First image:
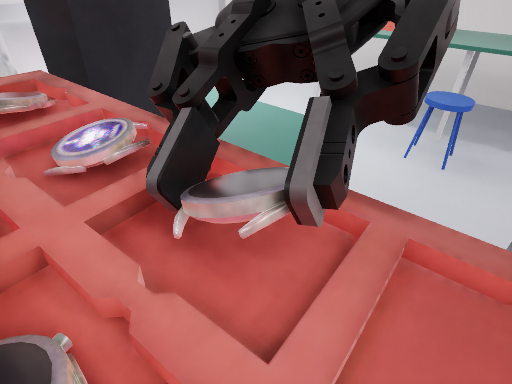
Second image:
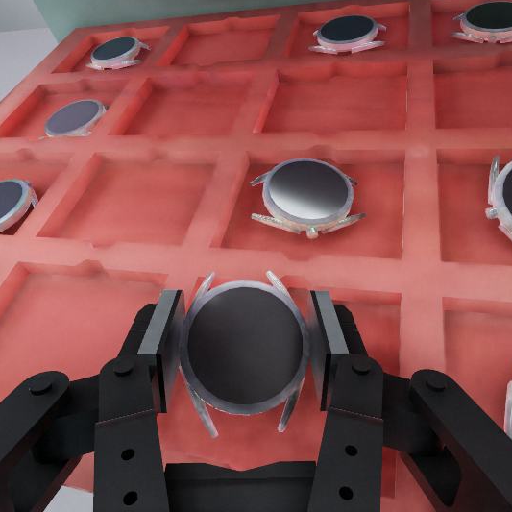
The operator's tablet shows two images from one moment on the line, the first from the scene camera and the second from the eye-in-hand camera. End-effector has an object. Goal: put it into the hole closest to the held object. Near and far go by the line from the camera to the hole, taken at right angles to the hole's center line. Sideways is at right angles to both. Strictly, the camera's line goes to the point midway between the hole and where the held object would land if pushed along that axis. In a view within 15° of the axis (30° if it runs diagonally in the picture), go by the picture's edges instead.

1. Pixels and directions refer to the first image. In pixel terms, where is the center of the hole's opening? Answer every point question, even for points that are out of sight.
(228, 222)
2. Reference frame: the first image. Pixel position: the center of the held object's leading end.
(248, 208)
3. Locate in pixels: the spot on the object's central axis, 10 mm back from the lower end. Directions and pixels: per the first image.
(243, 182)
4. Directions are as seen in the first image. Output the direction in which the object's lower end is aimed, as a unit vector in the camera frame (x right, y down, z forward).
[0.17, 0.95, 0.24]
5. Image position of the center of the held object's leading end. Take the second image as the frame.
(243, 347)
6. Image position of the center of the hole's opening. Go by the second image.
(276, 363)
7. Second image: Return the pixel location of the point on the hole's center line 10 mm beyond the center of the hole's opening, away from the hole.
(271, 353)
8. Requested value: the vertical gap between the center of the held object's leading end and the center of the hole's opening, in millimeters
12.2
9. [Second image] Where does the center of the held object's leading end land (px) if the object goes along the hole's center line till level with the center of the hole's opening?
(251, 360)
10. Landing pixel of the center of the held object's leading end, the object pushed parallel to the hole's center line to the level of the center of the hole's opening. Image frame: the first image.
(248, 232)
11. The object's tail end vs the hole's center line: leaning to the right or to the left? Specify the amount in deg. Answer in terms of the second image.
10.4 deg right
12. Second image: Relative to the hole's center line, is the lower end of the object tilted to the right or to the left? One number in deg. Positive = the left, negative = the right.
+10.4
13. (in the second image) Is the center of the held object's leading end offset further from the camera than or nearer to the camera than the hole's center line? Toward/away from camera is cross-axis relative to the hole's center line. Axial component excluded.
Further
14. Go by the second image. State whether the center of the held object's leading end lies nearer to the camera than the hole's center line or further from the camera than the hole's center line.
Further
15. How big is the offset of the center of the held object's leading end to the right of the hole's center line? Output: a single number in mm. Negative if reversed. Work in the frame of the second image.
-7.9
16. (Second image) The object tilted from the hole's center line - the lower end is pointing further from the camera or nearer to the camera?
Further
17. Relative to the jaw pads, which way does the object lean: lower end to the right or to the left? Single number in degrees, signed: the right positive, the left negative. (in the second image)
-5.5
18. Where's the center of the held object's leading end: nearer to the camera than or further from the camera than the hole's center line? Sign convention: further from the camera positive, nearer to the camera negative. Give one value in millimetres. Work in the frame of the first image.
-6.4
